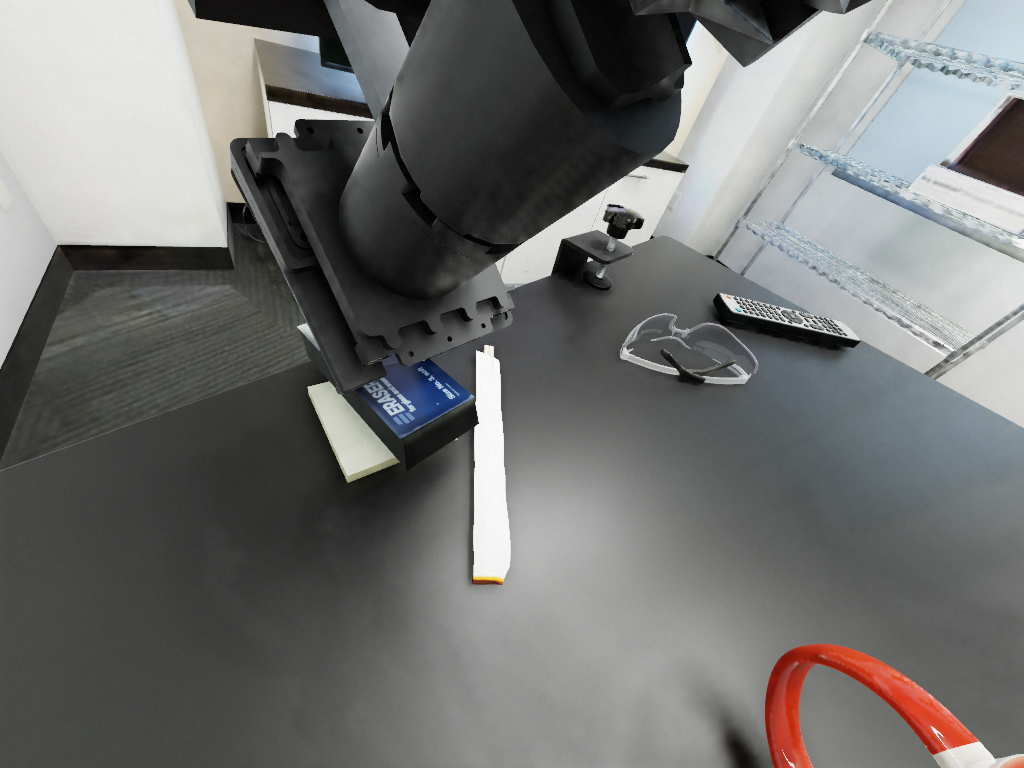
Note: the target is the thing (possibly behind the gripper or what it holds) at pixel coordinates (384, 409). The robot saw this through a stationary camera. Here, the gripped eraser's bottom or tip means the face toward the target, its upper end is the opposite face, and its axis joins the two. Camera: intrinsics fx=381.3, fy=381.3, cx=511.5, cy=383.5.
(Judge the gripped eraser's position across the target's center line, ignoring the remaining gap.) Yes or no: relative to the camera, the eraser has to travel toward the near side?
Yes
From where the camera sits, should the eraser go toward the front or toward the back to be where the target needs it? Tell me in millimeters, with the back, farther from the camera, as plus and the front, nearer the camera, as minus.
-4.2 mm
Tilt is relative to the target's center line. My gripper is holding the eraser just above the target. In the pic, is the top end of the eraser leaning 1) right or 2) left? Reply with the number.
2
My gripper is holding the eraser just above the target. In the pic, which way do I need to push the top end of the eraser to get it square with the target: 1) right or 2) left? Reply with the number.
1
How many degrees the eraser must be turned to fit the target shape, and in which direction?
9° clockwise
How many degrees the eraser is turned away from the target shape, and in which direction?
9° counterclockwise
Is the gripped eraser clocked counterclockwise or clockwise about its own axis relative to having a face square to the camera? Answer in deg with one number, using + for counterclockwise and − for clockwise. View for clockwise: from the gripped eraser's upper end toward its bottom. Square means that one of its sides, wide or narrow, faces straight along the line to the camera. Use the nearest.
25
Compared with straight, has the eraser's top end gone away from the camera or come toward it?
Away
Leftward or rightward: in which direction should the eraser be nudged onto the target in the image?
Leftward
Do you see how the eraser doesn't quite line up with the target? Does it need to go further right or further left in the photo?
It needs to go further left.
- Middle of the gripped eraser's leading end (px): (388, 388)
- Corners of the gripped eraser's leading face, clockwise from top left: (307, 356), (376, 331), (480, 424), (407, 471)
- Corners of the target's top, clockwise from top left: (306, 386), (412, 359), (461, 432), (346, 477)
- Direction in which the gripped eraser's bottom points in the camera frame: [-0.10, 0.73, 0.68]
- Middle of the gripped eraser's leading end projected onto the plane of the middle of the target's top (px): (388, 404)
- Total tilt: 8 deg
